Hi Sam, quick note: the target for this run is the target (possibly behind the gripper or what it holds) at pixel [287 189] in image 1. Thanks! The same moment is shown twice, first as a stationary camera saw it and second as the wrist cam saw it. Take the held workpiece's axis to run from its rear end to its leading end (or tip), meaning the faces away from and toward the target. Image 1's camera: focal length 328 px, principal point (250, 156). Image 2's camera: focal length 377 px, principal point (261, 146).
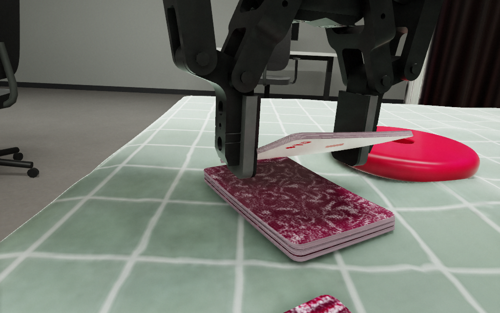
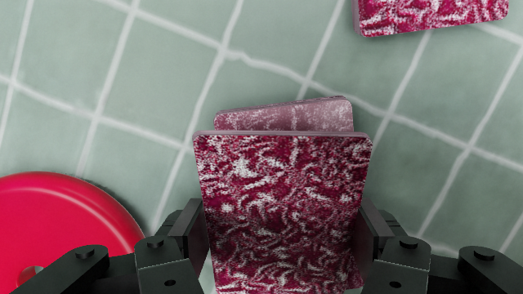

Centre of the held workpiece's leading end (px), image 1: (301, 153)
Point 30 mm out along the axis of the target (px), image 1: (292, 131)
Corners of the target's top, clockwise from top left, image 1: (200, 168), (283, 156), (400, 215), (295, 250)
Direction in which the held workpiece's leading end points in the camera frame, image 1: [0.10, 0.99, -0.07]
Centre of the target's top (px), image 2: (292, 205)
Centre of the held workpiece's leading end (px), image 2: (279, 222)
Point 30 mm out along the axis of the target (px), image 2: (297, 234)
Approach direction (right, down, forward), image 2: [0.02, -0.21, 0.98]
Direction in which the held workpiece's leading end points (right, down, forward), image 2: [0.04, -0.59, 0.81]
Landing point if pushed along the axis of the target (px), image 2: (278, 205)
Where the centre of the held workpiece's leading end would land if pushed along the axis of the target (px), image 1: (297, 187)

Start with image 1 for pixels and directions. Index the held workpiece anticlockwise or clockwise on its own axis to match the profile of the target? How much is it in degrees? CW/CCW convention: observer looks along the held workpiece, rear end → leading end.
6° anticlockwise

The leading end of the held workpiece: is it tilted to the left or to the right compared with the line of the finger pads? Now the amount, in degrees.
Hard to tell from this view: probably between 6° left and 26° right. A closer look or another angle would help.

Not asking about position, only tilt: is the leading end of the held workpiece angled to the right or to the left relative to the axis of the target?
Right

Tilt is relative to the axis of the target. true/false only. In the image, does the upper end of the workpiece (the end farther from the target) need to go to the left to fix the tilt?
false

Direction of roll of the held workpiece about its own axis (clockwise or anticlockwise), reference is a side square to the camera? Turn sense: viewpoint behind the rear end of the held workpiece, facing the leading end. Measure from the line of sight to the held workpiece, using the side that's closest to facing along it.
Anticlockwise

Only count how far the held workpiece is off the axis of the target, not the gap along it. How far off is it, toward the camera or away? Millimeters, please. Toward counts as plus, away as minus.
-3 mm

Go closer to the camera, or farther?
Closer.

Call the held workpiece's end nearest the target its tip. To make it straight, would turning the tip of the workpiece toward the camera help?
No

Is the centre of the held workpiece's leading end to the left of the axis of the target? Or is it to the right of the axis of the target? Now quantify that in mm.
5 mm right

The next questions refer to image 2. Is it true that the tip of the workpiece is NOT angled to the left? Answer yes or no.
yes
